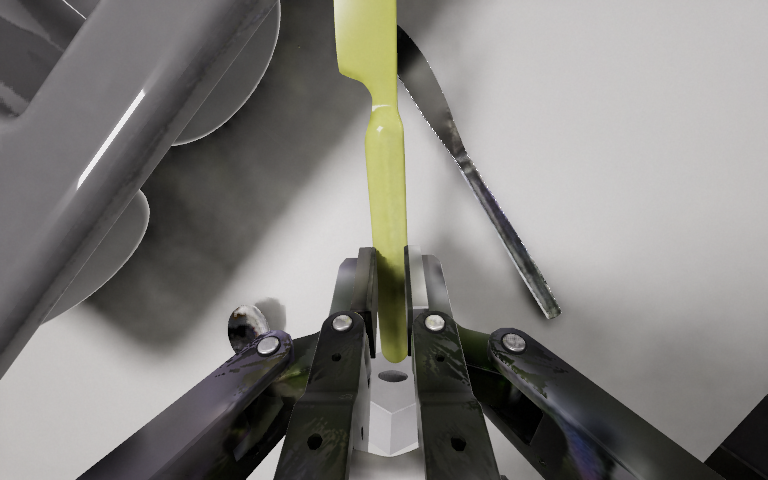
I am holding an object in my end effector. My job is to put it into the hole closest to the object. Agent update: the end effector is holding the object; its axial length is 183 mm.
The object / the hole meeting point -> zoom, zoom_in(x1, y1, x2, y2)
zoom_in(280, 240, 460, 420)
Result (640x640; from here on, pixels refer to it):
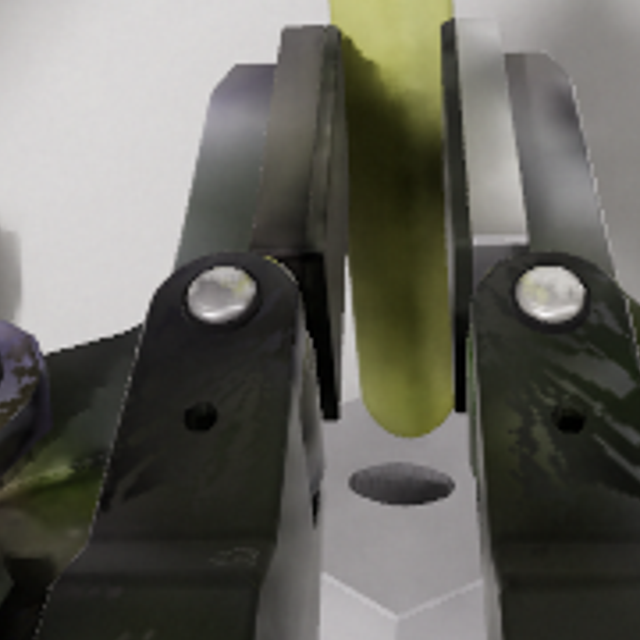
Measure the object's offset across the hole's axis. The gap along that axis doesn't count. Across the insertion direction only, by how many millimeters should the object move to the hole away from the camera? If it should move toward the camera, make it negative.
+9 mm
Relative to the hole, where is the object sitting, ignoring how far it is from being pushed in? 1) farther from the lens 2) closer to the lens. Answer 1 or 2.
2
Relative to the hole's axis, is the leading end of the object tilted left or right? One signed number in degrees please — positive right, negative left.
+4
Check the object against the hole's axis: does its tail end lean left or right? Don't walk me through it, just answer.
Left
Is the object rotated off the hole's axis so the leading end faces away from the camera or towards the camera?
Away
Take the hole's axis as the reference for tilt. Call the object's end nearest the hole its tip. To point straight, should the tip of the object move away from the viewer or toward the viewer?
toward
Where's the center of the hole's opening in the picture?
[401, 483]
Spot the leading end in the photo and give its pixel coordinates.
[410, 419]
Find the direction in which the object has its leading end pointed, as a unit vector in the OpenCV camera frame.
[0.05, 0.92, 0.39]
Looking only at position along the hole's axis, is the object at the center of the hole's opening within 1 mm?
No
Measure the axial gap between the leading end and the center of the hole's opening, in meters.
0.020
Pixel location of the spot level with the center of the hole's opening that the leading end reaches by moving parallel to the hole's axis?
[405, 535]
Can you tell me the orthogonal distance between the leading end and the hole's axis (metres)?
0.009
